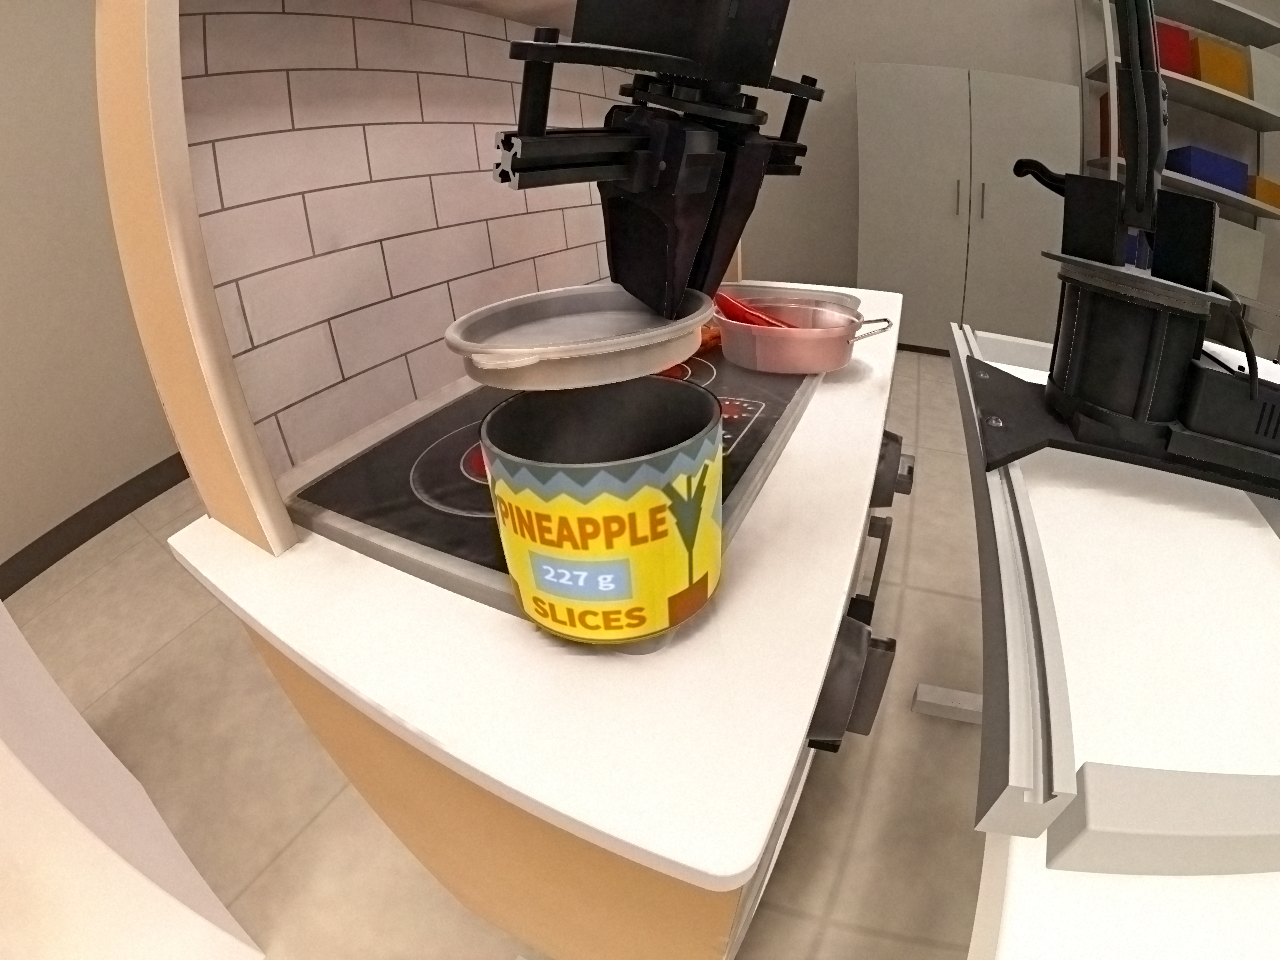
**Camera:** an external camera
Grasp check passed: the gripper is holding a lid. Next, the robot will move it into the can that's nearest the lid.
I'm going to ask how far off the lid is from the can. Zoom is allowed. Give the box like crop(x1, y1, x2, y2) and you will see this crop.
crop(290, 100, 790, 600)
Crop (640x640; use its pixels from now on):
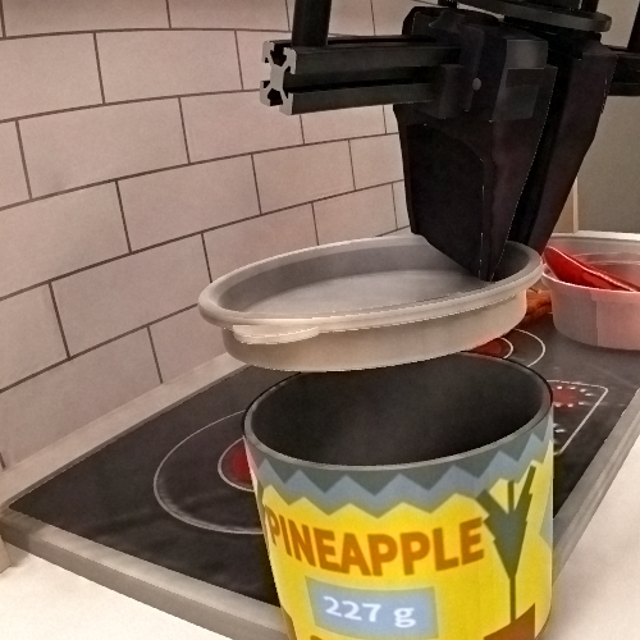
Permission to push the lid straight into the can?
Not yet. Move the lid 2.7 mm right and 1.1 mm away from the camera. Then slide it straight in.
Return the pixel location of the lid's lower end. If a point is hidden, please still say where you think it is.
(374, 316)
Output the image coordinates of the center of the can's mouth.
(395, 398)
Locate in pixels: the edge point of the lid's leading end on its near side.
(377, 368)
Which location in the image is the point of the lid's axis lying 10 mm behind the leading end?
(368, 266)
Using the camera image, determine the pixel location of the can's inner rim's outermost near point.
(404, 463)
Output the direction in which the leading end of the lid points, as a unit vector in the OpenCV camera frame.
[0.08, 0.86, 0.50]
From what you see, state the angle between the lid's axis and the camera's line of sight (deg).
74
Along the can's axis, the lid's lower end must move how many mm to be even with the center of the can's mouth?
17.6 mm
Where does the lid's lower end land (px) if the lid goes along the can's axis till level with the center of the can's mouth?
(382, 401)
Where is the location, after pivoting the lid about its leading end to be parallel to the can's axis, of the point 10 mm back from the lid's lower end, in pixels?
(369, 266)
